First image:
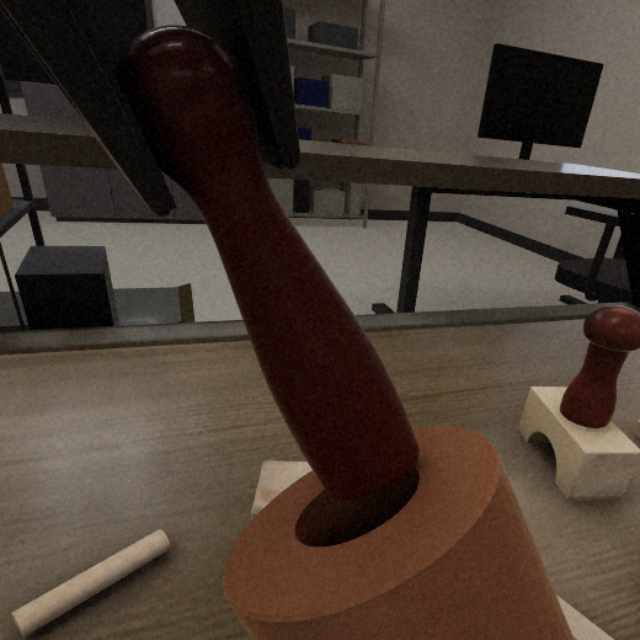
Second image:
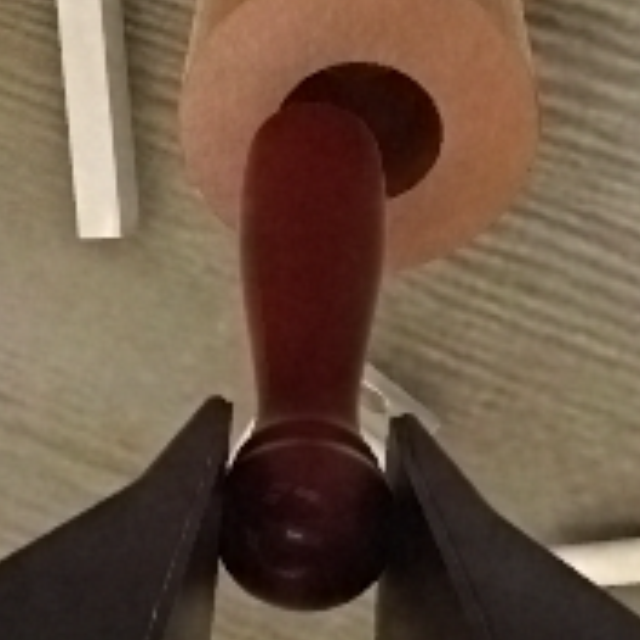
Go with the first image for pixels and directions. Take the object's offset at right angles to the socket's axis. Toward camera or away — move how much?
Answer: 3.9 mm toward the camera.

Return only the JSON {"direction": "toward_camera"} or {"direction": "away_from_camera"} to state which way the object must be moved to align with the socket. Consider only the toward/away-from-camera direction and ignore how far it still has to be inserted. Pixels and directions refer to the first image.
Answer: {"direction": "toward_camera"}

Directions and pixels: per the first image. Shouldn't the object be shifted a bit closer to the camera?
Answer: Yes

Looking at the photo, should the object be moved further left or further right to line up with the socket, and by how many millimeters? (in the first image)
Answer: Further left, 4.9 mm

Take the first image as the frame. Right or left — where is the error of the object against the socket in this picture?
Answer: Right

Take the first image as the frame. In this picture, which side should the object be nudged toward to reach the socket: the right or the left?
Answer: It should be nudged toward the left.
